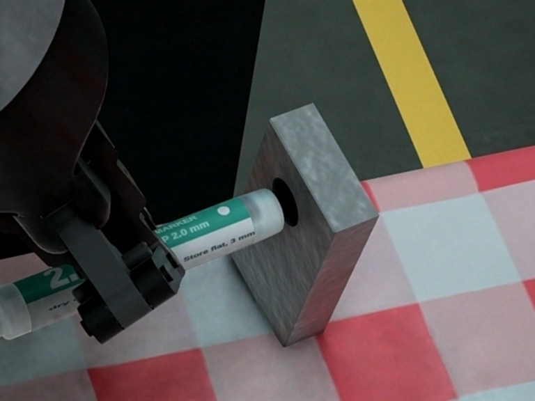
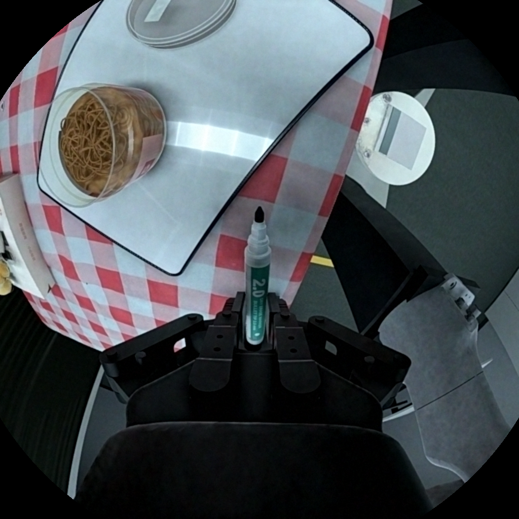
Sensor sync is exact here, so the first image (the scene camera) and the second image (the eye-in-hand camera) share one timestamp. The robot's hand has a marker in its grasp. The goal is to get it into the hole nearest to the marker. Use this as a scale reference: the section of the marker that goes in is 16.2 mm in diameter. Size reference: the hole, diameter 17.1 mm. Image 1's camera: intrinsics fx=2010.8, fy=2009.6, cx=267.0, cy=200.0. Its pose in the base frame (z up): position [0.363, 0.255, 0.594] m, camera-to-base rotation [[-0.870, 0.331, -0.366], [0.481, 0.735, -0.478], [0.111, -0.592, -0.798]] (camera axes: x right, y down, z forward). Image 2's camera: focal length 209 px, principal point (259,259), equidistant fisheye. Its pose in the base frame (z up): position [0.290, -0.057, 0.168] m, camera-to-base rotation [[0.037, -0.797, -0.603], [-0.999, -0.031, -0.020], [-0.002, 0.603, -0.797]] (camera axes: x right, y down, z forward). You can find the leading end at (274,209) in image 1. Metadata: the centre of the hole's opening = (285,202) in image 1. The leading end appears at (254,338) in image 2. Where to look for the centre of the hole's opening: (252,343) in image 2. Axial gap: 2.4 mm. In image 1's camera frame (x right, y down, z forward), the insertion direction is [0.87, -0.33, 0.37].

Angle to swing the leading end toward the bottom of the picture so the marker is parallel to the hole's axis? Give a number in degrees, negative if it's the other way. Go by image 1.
0
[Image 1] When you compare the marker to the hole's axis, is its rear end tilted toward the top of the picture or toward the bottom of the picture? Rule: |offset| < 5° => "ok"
ok
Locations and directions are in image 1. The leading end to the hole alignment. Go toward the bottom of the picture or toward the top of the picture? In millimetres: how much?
0.9 mm up
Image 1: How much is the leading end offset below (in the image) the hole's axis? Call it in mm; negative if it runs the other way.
+0.9
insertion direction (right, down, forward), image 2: [-0.04, 0.80, 0.60]
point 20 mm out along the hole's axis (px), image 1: (231,222)
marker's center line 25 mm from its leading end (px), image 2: (255,322)
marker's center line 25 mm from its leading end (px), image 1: (207,235)
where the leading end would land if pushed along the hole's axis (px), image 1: (280,206)
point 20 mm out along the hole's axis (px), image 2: (253,332)
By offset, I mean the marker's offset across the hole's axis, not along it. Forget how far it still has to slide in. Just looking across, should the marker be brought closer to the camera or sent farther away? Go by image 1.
closer
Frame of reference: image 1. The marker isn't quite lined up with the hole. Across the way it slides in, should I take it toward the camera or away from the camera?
toward
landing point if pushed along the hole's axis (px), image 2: (254,339)
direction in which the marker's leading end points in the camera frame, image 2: [-0.03, 0.80, 0.60]
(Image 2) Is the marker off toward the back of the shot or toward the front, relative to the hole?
Toward the back
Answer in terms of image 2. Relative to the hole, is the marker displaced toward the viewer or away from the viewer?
Away from the viewer
